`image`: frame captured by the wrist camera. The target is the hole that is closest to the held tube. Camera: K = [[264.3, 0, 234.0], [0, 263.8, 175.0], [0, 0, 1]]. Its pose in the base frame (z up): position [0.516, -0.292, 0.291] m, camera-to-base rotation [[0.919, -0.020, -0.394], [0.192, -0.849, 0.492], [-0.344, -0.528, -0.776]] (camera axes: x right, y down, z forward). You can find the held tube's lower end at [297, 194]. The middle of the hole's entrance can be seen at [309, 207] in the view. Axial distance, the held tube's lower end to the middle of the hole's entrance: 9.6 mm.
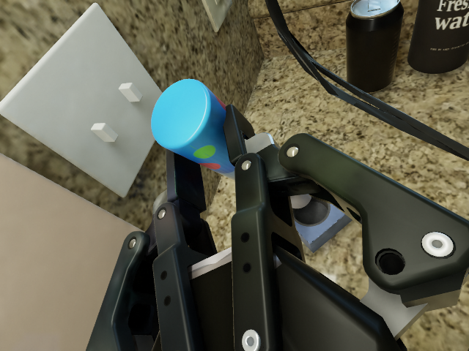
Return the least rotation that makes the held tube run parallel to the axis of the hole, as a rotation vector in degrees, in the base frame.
[-19, 5, 0]
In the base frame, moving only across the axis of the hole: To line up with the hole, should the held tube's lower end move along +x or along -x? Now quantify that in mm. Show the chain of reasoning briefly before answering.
Move right ≈ 8.5 mm, along [0.95, 0.32, 0.00]
Move to the far side ≈ -16.4 mm, along [-0.32, 0.95, 0.00]
x: 8.5 × 0.95 + -16.4 × -0.32 = 13.3 mm
=> 13.3 mm +x
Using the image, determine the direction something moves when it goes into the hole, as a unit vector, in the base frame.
[0.00, 0.00, -1.00]
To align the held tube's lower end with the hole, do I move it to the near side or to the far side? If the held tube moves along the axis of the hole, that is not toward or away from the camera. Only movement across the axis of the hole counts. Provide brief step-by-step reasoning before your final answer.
Lower end at [297, 194], hole at [309, 207]
Gap along the axis ≈ 9.6 mm
Pushed straight in, it lands at [298, 197]
Its miss has a component of 12.5 px to the far side
Scale that way ≈ 0.76 px/mm
Offset = 12.5 / 0.76 = 16.4 mm
=> Near side
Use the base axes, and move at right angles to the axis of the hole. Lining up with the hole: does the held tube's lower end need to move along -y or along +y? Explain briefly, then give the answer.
Move right ≈ 8.5 mm, along [0.95, 0.32, 0.00]
Move to the far side ≈ -16.4 mm, along [-0.32, 0.95, 0.00]
y: 8.5 × 0.32 + -16.4 × 0.95 = -12.9 mm
=> -y
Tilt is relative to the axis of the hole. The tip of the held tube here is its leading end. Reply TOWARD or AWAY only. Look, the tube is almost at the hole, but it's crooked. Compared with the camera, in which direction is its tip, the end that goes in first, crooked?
AWAY
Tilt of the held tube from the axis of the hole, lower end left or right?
Right
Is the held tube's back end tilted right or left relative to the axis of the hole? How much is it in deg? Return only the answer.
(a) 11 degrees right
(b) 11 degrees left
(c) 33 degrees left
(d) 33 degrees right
b
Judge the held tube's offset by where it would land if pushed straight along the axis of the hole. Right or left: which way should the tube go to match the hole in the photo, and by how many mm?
Right, 8.5 mm
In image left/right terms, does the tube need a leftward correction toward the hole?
No
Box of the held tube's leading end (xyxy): [283, 179, 312, 208]
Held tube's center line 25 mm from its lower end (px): [291, 190]
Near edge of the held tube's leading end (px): [302, 207]
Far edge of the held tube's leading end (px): [292, 180]
